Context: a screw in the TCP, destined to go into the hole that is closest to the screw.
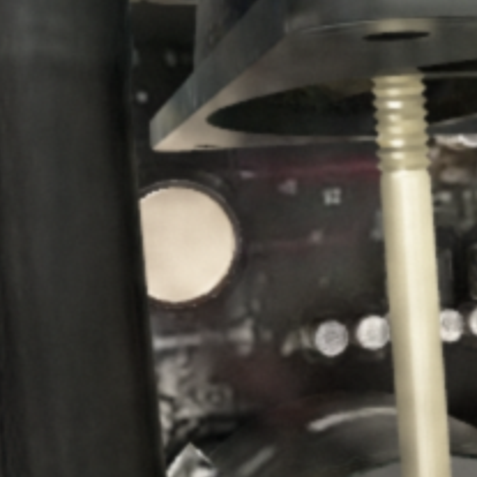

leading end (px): [397, 68]
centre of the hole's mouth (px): [395, 35]
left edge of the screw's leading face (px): [369, 70]
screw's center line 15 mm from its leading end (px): [413, 302]
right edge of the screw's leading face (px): [424, 67]
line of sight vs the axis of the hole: 83°
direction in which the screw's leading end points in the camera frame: [-0.07, -1.00, -0.04]
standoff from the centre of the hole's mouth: 2 mm
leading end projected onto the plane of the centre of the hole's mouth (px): [394, 38]
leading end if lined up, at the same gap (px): [397, 66]
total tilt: 3°
